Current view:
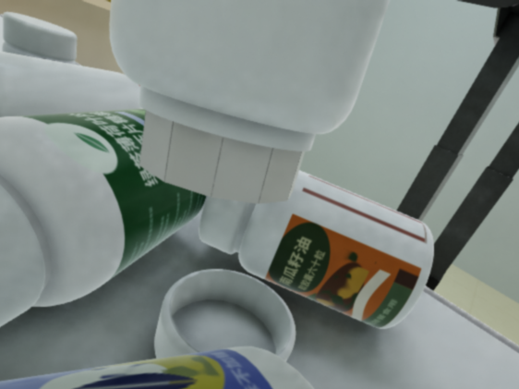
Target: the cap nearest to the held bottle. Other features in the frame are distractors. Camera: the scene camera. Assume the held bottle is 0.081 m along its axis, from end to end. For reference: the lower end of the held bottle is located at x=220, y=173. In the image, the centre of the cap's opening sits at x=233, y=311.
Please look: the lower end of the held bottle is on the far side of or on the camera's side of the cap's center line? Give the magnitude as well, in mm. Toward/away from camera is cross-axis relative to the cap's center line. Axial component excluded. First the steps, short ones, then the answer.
Bottom at x=220, y=173, cap at x=233, y=311
Gap along the axis ≈ 40.0 mm
Pushed straight in, it lands at x=182, y=303
Its miss has a component of 7.0 px towards the camera
Scale that way ≈ 2.53 px/mm
Offset = 7.0 / 2.53 = 2.8 mm
Final answer: camera's side, 2.8 mm
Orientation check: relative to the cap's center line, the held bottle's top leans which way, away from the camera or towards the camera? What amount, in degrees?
away, 5°
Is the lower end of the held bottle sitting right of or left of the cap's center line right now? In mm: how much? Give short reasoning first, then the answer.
Bottom at x=220, y=173, cap at x=233, y=311
Gap along the axis ≈ 40.0 mm
Pushed straight in, it lands at x=182, y=303
Its miss has a component of 51.1 px left
Scale that way ≈ 3.53 px/mm
Offset = 51.1 / 3.53 = 14.5 mm
Final answer: left, 14.5 mm
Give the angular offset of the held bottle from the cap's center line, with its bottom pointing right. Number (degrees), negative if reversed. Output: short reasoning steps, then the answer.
Bottom at x=220, y=173
30 mm back along its center line: x=251, y=24
If it were straight, that would be at x=262, y=26
The difference has a component of 13.5 px left
At about 5.45 px/mm, that's 13.5 / 5.45 = 2.5 mm
Its top leans asin(2.5 / 30) = 5° that way, so its bottom points right
Final answer: +5
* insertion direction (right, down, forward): [-0.34, 0.84, 0.43]
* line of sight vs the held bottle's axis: 75°
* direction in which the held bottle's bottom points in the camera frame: [-0.26, 0.90, 0.35]
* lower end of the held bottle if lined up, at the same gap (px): x=280, y=190
